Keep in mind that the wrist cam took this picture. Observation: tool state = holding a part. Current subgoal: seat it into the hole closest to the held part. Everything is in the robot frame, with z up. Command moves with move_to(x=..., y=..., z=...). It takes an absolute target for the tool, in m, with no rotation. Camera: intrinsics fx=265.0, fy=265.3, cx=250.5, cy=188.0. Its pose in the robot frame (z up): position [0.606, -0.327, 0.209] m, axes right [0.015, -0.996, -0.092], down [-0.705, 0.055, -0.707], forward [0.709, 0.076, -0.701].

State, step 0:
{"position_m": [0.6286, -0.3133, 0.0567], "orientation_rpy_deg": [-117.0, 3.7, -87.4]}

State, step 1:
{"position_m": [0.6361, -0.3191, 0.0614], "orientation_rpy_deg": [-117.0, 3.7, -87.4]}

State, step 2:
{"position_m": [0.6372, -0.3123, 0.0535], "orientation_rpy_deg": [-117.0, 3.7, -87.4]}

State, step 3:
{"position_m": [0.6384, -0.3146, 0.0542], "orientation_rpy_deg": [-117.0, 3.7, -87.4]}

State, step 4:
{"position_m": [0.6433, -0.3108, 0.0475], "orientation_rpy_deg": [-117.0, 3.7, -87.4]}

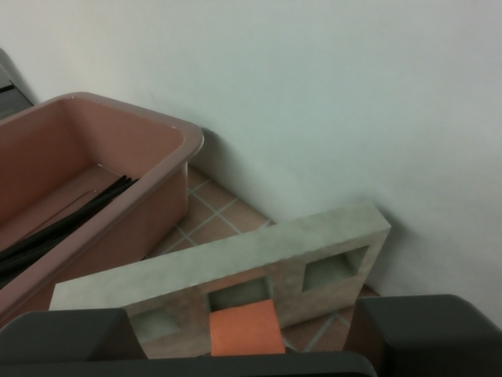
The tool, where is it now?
[0.6433, -0.3108, 0.0475]

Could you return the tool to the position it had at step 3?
move_to(x=0.6384, y=-0.3146, z=0.0542)
